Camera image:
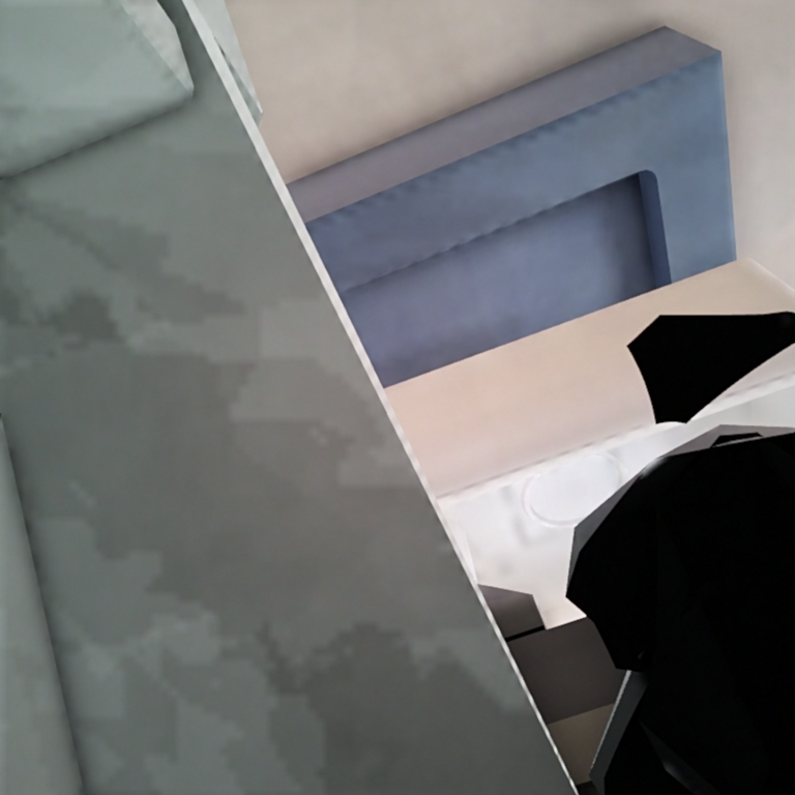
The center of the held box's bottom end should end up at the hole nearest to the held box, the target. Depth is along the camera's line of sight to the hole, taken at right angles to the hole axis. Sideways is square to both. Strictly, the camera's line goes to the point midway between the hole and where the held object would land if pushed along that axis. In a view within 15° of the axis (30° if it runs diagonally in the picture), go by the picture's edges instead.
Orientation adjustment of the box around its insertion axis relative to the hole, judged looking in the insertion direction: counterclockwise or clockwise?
counterclockwise
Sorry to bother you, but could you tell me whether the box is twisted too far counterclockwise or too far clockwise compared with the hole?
Clockwise
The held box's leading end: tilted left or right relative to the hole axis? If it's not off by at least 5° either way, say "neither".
neither
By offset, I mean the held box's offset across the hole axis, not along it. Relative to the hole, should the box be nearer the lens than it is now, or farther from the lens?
Nearer
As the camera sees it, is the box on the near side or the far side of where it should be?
the far side
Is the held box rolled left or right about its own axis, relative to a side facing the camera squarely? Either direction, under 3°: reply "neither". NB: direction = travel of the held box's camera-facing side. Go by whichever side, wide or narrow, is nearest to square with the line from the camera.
Right
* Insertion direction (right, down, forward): [-0.14, -0.59, 0.79]
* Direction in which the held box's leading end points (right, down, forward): [-0.15, -0.59, 0.79]
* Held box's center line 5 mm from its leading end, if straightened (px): (578, 498)
